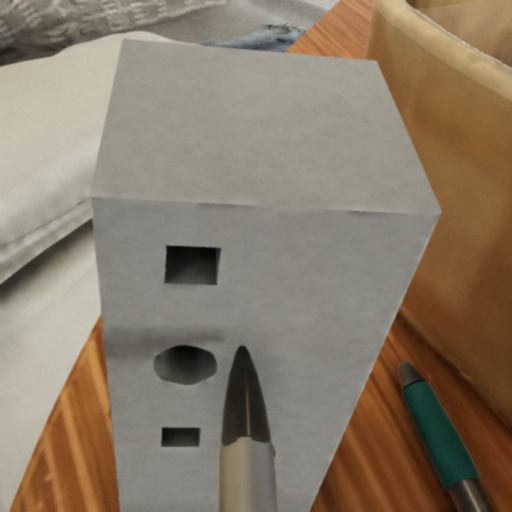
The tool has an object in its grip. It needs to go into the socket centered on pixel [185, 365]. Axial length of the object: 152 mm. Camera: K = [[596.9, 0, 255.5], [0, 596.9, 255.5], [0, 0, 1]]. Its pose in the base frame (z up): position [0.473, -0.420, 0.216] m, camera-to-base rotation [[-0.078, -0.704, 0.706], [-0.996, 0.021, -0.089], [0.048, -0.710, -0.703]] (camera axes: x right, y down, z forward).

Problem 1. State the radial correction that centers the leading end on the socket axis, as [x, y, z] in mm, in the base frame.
[0.2, 9.8, -9.4]
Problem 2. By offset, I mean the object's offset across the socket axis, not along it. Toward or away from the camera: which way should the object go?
Away from the camera
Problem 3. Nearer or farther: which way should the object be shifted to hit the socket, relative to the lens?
Farther
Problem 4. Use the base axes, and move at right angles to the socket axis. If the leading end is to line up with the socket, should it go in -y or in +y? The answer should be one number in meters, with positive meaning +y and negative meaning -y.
0.0098
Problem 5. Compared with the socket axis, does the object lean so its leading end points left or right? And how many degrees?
Right, 1 degree
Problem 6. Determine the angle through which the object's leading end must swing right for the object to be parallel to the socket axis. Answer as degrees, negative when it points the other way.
-1
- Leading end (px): (242, 348)
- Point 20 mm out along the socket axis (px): (182, 472)
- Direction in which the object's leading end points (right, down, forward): [-0.05, -0.70, 0.71]
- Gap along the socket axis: 0.0033 m
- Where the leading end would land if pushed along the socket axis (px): (241, 332)
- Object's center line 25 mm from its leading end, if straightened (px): (250, 496)
